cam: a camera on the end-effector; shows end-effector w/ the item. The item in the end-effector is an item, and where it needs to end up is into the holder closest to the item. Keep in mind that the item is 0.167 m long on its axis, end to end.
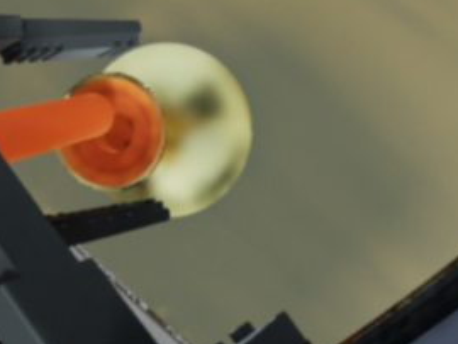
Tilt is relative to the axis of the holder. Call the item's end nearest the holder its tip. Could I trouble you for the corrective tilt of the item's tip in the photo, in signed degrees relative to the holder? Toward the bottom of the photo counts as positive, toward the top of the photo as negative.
+7°

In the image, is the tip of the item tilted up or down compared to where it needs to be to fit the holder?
up

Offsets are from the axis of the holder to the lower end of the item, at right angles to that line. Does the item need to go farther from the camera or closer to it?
Farther from the camera, by 2.3 mm.

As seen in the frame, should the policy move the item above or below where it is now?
Below

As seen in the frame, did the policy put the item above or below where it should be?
Above

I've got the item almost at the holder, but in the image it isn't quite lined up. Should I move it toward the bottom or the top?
bottom

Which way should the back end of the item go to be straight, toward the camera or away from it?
Toward the camera, by 6°.
